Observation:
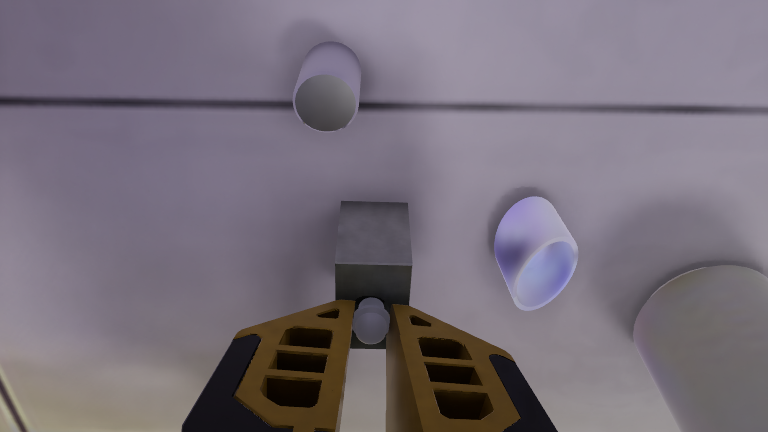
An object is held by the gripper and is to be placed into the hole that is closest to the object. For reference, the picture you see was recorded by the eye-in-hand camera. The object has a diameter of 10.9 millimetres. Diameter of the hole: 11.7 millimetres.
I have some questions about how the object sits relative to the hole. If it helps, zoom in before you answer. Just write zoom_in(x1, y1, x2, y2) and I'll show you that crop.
zoom_in(330, 270, 430, 370)
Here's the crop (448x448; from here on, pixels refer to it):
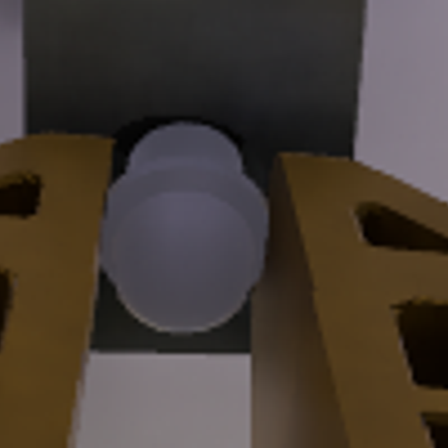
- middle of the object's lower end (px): x=185, y=171
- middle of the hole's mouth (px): x=174, y=184
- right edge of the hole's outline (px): x=265, y=185
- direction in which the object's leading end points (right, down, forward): [-0.01, -0.45, 0.89]
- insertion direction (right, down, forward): [-0.01, -0.55, 0.83]

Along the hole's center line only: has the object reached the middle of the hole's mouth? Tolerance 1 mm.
yes
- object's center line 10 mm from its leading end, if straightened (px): x=183, y=283
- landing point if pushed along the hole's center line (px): x=185, y=164
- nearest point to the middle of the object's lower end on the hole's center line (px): x=174, y=190

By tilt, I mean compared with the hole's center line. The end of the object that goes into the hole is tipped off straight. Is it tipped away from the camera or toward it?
away

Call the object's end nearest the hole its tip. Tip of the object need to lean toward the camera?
Yes

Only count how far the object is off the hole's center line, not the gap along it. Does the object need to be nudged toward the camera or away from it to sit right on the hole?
Away from it

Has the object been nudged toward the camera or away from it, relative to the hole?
Toward it
